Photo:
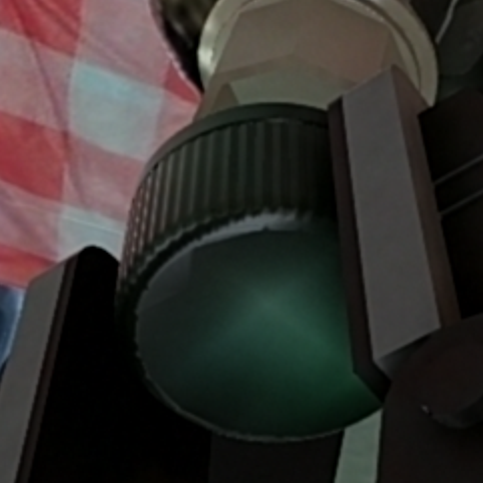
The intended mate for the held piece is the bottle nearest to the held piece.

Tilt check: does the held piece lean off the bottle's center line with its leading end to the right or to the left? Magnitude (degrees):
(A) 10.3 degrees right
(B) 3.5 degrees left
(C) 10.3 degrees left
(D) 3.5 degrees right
C

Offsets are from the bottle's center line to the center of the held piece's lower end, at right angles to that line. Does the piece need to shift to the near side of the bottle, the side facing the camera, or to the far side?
near

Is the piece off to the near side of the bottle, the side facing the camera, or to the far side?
far

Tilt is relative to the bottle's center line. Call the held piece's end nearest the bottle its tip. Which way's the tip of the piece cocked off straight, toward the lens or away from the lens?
Away
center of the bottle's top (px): (291, 149)
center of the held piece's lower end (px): (273, 224)
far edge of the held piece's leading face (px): (242, 329)
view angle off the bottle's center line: 37.9 degrees

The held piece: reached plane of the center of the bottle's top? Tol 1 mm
no
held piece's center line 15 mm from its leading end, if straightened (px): (241, 326)
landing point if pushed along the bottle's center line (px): (294, 157)
